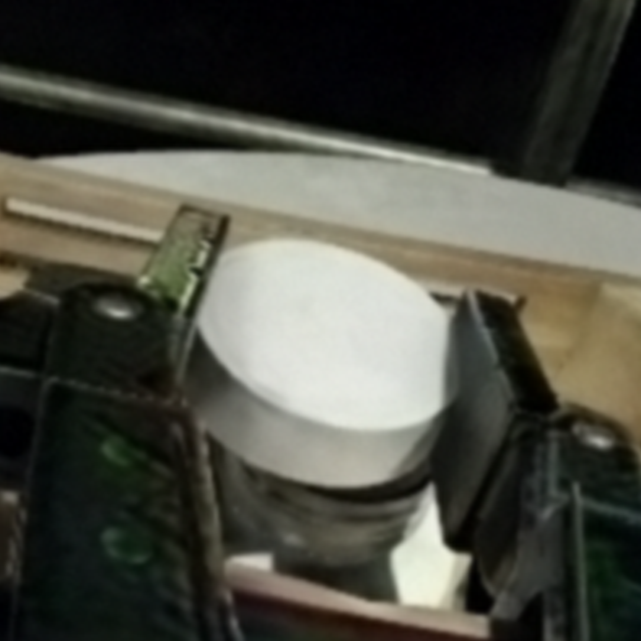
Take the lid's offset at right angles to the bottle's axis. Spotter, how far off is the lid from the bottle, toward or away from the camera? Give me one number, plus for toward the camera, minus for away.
+7 mm
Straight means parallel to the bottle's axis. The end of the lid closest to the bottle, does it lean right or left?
It leans left.
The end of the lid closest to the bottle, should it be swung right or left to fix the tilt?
It should be swung right.
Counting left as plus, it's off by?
7 mm
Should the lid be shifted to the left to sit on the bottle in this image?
No
